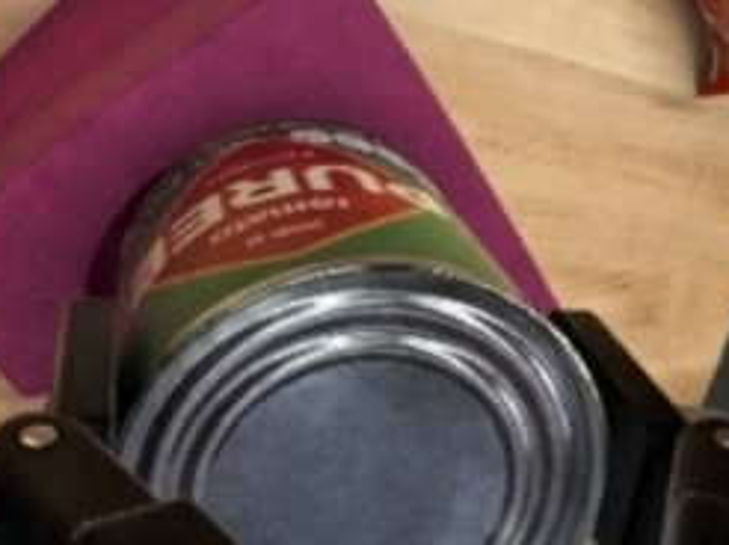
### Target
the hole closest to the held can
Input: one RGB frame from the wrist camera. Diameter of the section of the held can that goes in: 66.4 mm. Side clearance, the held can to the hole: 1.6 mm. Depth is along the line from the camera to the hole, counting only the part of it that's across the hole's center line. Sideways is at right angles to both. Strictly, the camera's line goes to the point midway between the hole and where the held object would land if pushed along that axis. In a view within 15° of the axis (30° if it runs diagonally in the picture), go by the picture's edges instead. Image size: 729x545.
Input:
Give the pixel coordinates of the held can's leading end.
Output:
[292, 290]
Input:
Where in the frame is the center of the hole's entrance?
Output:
[265, 313]
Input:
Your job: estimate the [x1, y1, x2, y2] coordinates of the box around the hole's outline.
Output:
[84, 137, 439, 470]
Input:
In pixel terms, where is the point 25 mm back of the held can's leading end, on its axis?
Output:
[311, 345]
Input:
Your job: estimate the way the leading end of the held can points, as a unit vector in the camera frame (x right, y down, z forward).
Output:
[-0.05, -0.42, 0.91]
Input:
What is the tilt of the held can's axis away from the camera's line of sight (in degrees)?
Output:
23.0
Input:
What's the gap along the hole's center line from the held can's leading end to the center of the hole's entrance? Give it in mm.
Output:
3 mm
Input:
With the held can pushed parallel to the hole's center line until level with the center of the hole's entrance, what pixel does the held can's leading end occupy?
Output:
[289, 285]
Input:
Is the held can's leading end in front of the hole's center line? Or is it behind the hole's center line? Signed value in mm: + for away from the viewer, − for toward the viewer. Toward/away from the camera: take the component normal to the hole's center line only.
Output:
-3
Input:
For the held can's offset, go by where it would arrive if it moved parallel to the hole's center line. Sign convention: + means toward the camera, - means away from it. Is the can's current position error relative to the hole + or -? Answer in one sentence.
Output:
The error is +.
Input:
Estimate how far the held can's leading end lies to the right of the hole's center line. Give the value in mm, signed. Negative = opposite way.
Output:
6
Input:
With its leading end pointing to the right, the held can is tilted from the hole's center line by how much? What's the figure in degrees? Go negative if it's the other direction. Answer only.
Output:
3.3
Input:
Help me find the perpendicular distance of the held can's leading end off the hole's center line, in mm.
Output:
7
